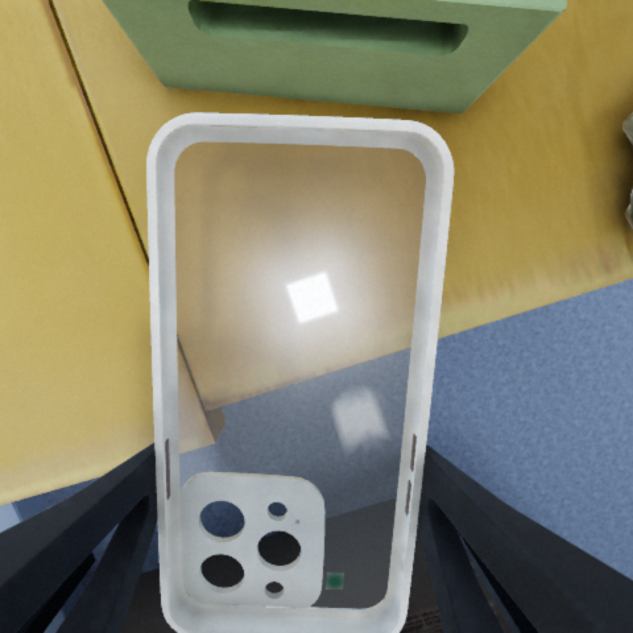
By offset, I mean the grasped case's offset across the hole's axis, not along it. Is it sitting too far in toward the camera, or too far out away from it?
Too far in toward the camera
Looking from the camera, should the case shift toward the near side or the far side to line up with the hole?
Far side
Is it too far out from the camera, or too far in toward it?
Too far in toward the camera, 20.4 mm.
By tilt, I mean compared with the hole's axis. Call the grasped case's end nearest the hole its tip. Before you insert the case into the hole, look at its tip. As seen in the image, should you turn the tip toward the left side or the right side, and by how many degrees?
The right side, 3 degrees
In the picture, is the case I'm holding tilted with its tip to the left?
Yes
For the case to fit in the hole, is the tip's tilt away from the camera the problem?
No
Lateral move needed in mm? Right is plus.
4.7 mm
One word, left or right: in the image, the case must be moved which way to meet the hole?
right
